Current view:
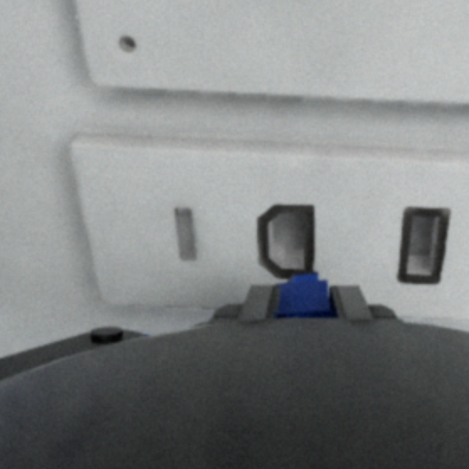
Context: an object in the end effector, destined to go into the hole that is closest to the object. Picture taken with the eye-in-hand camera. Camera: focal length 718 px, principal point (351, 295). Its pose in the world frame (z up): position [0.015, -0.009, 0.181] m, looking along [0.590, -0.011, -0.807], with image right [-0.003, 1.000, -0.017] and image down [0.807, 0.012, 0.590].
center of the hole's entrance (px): (286, 242)
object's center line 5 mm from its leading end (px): (304, 311)
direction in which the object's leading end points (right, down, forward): [-0.06, -0.43, 0.90]
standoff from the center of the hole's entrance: 21.0 mm
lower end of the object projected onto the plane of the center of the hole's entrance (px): (310, 256)
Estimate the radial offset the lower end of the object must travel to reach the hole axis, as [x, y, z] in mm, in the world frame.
[-4.6, -6.3, 0.0]
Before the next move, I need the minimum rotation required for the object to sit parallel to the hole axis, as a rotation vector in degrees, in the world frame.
[5, 11, 0]
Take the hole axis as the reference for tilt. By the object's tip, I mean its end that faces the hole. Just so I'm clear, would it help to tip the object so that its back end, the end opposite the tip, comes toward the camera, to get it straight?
No
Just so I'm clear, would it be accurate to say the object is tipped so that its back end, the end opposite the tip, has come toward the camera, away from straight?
Yes
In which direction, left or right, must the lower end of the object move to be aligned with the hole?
left
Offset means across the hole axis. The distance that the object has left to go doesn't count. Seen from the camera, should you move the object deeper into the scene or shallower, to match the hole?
Shallower
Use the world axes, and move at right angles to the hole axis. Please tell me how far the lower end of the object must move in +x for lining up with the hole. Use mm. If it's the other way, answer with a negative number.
-4.6
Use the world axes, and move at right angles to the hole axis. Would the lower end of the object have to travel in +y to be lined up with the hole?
no
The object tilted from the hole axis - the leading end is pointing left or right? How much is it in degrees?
left, 3 degrees
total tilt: 12 degrees
